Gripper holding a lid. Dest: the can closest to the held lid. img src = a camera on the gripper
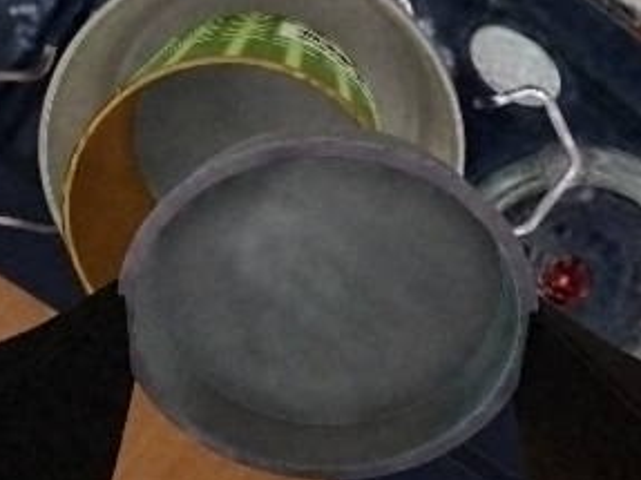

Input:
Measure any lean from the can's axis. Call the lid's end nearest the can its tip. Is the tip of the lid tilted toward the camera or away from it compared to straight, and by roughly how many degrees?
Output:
Toward the camera, 8°
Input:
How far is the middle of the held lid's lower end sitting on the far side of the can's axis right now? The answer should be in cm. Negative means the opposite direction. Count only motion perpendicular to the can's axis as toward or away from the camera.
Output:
0.14
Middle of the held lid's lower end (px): (326, 283)
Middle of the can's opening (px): (232, 221)
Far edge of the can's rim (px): (215, 365)
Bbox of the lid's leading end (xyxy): [150, 122, 505, 417]
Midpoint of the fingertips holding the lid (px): (333, 314)
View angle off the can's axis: 26°
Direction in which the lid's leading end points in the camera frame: [0.02, -0.36, 0.93]
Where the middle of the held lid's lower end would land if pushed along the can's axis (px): (326, 240)
